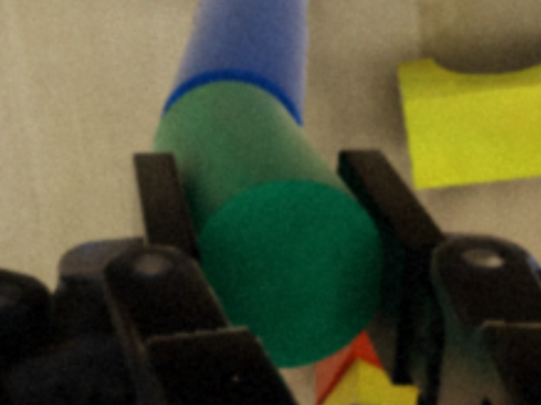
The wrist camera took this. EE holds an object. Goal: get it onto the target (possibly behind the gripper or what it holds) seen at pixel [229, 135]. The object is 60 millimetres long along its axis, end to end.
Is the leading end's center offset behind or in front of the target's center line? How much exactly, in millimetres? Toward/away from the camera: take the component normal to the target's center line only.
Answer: 0.4 mm behind
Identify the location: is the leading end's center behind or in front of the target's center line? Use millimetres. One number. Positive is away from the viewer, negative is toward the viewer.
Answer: 0.4
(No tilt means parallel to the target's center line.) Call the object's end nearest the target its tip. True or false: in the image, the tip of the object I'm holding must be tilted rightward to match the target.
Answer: True
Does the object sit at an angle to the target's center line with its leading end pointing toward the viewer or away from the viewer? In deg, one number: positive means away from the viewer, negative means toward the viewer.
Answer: 11.8
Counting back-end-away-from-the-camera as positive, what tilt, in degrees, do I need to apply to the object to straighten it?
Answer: 11.8 degrees
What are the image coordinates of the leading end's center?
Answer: (224,151)
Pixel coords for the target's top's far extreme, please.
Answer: (218,197)
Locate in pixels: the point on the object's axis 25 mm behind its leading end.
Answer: (246,194)
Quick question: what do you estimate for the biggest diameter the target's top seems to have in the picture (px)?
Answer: 144
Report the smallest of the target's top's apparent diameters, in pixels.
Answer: 127
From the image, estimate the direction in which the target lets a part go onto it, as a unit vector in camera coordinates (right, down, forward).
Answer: [0.18, -0.41, 0.90]
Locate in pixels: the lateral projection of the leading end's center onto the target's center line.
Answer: (227,150)
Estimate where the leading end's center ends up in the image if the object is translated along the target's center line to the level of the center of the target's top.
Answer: (227,137)
